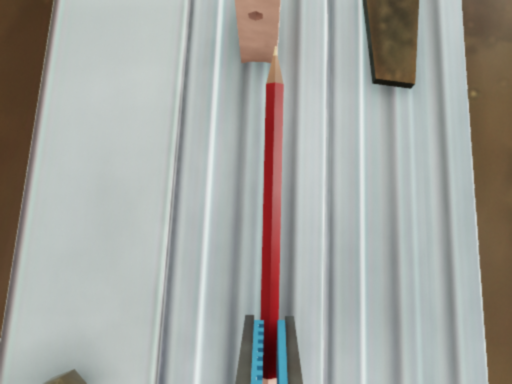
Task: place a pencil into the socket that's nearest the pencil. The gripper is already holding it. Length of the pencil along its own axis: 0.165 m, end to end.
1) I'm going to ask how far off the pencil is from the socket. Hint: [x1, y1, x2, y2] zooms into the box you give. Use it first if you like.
[200, 0, 330, 130]
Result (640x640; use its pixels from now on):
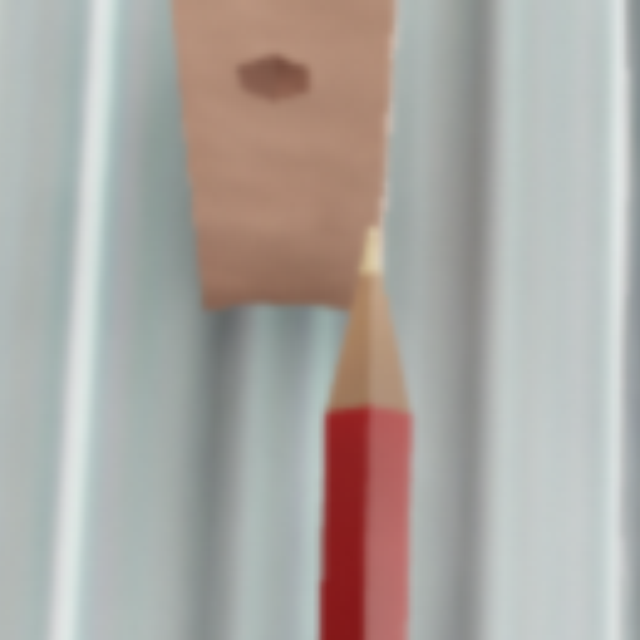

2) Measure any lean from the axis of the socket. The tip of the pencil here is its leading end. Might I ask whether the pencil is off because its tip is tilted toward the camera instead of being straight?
Yes

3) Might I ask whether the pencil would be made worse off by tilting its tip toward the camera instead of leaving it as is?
Yes

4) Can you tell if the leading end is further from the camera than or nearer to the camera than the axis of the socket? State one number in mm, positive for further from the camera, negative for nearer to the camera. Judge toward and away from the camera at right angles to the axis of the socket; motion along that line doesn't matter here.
-0.5

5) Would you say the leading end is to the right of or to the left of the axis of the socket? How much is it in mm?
8.8 mm right

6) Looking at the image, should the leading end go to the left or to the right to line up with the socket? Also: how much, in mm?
8.8 mm left

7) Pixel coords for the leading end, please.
(372, 228)

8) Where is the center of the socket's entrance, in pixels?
(273, 78)

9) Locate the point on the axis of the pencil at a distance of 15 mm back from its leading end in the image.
(368, 408)

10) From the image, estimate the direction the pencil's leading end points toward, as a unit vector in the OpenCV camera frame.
[0.02, -1.00, 0.03]

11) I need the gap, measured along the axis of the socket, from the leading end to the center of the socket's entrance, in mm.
13.6

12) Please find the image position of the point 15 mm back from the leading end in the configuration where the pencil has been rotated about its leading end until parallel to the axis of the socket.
(365, 397)

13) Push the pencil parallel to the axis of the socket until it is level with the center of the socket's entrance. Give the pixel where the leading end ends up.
(378, 79)

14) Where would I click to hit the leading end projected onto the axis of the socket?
(266, 226)
